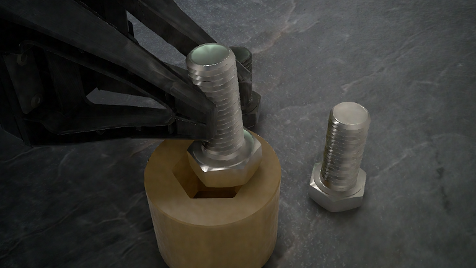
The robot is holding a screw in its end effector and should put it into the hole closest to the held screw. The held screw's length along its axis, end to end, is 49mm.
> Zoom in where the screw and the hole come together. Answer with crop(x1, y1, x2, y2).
crop(100, 20, 330, 250)
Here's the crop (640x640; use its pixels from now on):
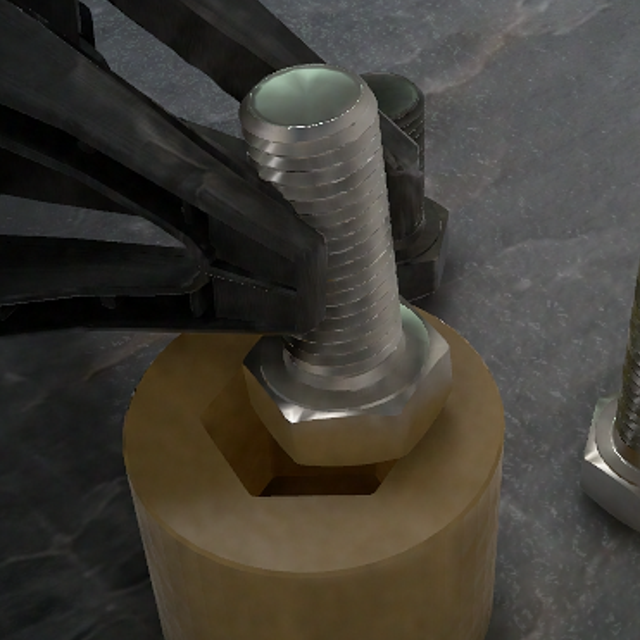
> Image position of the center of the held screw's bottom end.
[352, 402]
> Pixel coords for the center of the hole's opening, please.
[313, 416]
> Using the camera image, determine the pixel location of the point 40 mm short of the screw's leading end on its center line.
[316, 161]
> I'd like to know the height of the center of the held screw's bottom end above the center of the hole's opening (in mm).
1.3 mm
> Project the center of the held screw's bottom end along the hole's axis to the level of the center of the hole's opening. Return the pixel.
[352, 409]
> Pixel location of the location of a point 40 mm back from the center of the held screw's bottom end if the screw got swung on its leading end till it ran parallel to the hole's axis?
[342, 173]
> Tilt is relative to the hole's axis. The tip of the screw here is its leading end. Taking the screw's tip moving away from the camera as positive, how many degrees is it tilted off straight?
-4°
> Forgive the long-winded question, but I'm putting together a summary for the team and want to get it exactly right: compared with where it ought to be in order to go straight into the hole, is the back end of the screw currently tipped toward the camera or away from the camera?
Away
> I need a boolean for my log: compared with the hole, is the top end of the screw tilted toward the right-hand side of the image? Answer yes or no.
no
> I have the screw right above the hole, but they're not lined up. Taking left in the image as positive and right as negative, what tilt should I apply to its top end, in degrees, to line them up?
-4°
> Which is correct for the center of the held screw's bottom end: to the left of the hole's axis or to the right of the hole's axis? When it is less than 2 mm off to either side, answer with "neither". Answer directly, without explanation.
right
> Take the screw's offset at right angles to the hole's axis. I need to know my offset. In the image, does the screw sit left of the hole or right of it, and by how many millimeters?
Right of it, 5.4 mm
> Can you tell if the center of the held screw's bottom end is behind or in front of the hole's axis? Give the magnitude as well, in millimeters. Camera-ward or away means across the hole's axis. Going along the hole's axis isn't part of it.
behind, 0.9 mm
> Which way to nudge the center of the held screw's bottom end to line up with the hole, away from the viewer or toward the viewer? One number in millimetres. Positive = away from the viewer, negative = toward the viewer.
-0.9
